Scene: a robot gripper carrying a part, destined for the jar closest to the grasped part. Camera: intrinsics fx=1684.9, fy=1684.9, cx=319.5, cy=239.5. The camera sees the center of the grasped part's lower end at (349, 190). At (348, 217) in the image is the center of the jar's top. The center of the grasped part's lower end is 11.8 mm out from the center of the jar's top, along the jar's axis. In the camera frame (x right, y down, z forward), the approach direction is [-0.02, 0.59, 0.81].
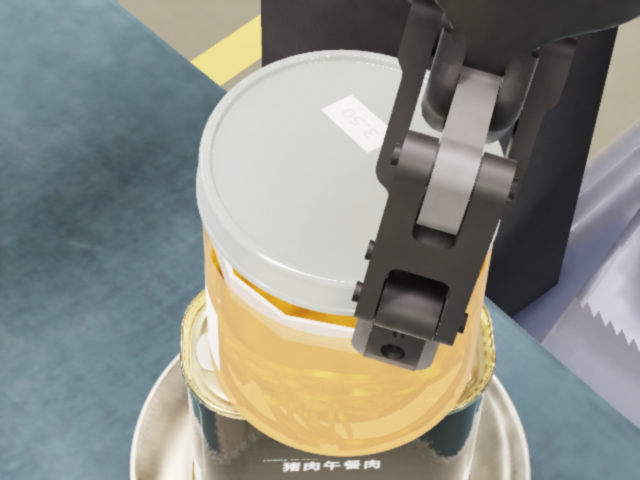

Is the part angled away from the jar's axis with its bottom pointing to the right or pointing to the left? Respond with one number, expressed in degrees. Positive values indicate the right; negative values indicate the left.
-3
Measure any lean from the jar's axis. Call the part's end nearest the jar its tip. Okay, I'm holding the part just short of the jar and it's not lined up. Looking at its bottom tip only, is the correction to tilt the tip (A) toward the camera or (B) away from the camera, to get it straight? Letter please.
B
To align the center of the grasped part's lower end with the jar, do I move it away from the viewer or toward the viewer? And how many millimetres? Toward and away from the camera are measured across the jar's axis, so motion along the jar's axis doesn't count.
0.3 mm toward
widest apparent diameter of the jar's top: 270 px
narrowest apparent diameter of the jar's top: 215 px
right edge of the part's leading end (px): (500, 204)
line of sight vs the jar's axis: 37°
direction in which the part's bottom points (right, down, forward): [-0.08, 0.60, 0.79]
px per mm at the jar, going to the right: 3.5
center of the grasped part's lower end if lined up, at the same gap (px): (349, 191)
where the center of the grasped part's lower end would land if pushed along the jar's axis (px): (347, 216)
